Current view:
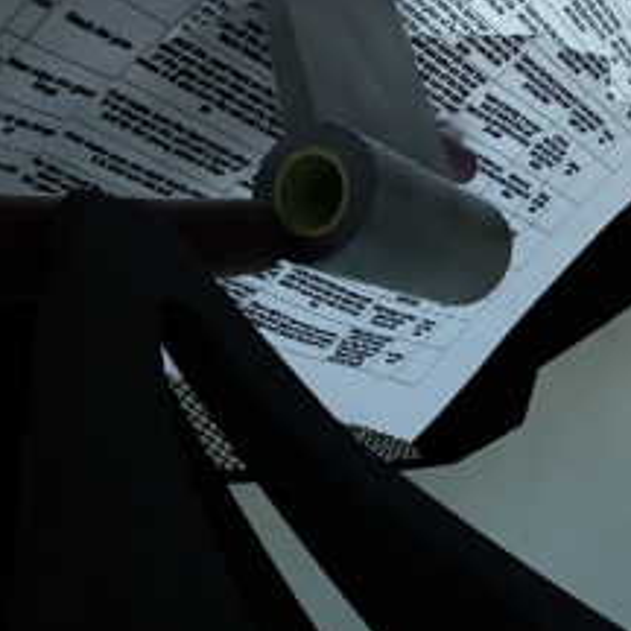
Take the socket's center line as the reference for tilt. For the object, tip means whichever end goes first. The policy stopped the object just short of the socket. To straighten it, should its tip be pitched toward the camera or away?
Its tip should be pitched toward the camera.
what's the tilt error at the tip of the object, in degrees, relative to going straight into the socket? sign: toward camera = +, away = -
-10°
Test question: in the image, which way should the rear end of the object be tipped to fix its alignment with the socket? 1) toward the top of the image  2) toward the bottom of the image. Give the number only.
1
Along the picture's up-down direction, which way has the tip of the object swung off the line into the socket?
Upward
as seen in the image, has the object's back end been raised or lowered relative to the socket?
it's been lowered.
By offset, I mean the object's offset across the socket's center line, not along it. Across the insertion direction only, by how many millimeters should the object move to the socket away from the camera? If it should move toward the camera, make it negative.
-5.4 mm
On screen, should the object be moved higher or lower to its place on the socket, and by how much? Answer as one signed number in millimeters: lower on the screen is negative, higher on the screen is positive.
+9.0 mm
